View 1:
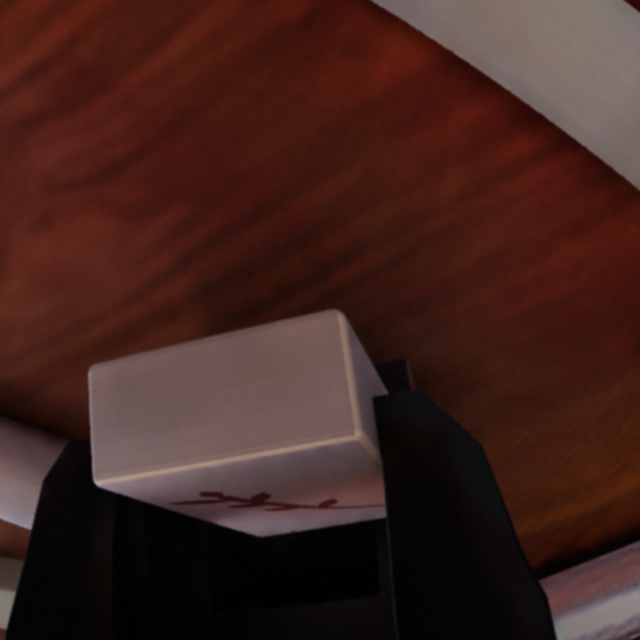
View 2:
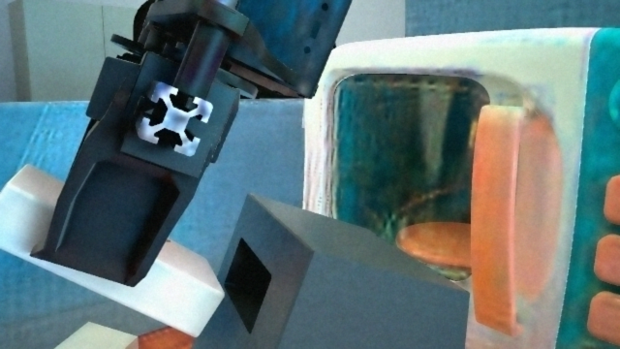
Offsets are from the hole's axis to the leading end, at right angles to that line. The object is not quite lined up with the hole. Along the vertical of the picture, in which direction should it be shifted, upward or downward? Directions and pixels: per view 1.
Downward
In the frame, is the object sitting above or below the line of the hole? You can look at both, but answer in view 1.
Above
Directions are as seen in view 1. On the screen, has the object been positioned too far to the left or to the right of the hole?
It has been positioned too far to the right.
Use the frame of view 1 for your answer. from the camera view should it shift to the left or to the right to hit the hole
to the left
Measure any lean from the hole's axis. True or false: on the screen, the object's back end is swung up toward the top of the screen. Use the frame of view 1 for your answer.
False
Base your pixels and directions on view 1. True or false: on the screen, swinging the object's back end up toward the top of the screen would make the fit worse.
False
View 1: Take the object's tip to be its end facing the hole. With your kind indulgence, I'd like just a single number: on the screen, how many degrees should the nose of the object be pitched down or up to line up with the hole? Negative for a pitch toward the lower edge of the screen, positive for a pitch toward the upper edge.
-14°
